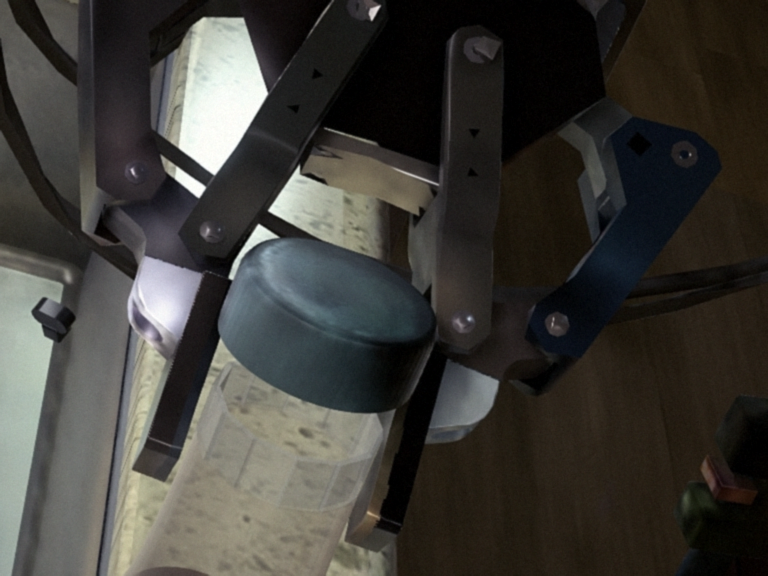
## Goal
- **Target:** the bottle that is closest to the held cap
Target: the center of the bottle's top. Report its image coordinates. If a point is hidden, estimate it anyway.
x=299, y=408
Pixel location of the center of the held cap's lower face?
x=315, y=355
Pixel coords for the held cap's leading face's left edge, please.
x=217, y=315
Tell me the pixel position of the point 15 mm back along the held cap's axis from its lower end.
x=341, y=290
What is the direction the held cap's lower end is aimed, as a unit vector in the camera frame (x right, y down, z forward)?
[-0.35, 0.84, 0.41]
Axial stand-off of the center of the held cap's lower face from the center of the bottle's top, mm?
10.8 mm
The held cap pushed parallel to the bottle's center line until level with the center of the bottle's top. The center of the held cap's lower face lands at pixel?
x=297, y=399
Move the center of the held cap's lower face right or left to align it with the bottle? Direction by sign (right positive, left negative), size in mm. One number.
1.0
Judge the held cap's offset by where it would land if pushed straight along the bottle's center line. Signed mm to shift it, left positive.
-1.0 mm
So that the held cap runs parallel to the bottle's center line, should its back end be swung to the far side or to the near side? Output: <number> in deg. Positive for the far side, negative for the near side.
-4
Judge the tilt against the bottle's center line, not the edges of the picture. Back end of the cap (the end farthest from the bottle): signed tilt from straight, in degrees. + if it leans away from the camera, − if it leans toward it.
4°
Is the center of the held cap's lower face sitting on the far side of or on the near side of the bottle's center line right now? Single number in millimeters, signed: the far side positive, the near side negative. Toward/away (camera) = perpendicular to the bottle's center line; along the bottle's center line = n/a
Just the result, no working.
3.3
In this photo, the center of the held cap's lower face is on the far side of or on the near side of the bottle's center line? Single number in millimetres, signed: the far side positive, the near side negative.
3.3
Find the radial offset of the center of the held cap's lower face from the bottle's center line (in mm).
3.4 mm
